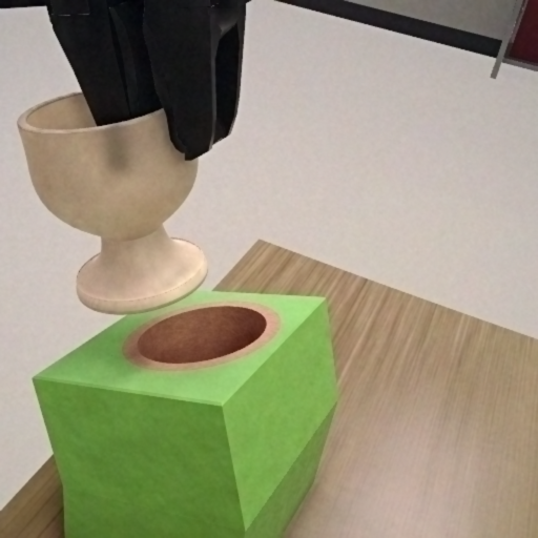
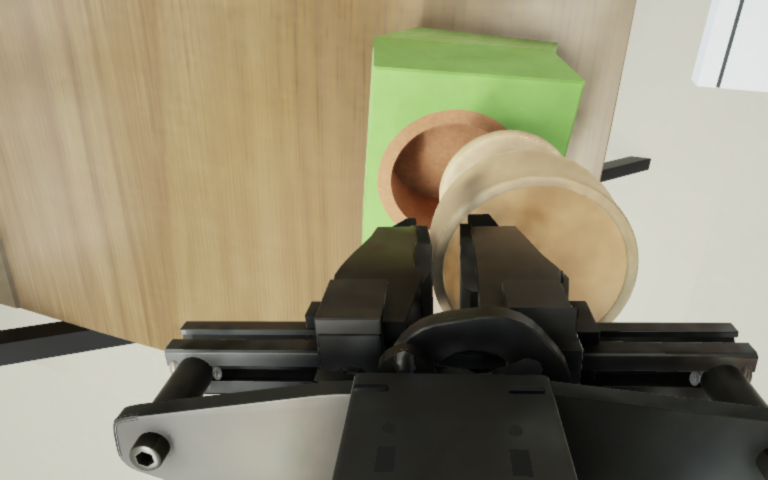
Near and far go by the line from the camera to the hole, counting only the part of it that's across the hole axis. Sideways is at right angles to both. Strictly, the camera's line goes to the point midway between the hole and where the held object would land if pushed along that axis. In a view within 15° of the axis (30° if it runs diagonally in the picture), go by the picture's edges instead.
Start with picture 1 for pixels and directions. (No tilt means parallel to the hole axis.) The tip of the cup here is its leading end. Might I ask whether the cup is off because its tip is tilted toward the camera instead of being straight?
No
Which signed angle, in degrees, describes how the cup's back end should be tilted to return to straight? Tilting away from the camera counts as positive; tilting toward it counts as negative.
+10°
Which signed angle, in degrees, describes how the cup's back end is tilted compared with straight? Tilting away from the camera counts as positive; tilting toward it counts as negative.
-10°
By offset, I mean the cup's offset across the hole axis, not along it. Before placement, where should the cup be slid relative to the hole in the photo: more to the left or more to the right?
It should be slid more to the right.
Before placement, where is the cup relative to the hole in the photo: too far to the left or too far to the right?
It's too far to the left.
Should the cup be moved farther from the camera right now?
No
